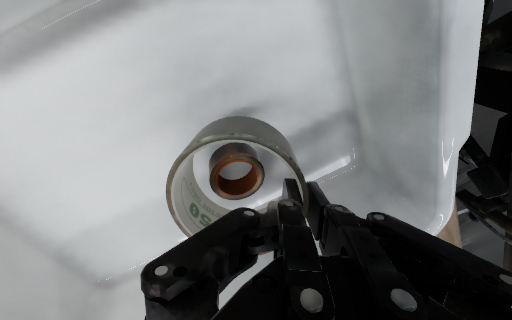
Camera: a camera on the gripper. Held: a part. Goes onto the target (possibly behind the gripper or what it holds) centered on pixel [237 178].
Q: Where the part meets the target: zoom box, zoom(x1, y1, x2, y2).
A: zoom(150, 70, 330, 250)
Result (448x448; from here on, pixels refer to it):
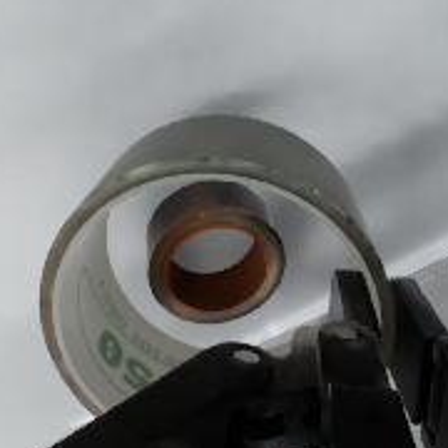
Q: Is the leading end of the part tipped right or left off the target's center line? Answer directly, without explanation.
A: right
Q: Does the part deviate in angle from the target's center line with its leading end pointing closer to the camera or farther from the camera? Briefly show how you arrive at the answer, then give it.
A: Leading end at (228, 249)
30 mm back along its center line: (222, 295)
If it were straight, that would be at (244, 308)
The difference has a component of 16.1 px closer to the camera
At about 2.9 px/mm, that's 16.1 / 2.9 = 5.6 mm
Its tail end leans asin(5.6 / 30) = 11° that way, so its leading end points farther from the camera
Answer: farther
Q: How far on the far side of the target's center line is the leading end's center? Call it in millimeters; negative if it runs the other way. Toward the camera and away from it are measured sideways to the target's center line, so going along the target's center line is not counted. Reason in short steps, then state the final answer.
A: Leading end at (228, 249), target at (218, 271)
Gap along the axis ≈ 12.6 mm
Pushed straight on, it lands at (223, 229)
Its miss has a component of 38.6 px closer to the camera
Scale that way ≈ 2.46 px/mm
Offset = 38.6 / 2.46 = 15.7 mm
Answer: -15.7
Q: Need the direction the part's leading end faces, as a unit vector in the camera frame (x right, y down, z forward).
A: [0.00, -0.37, 0.93]
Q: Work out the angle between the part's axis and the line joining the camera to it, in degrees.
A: 24
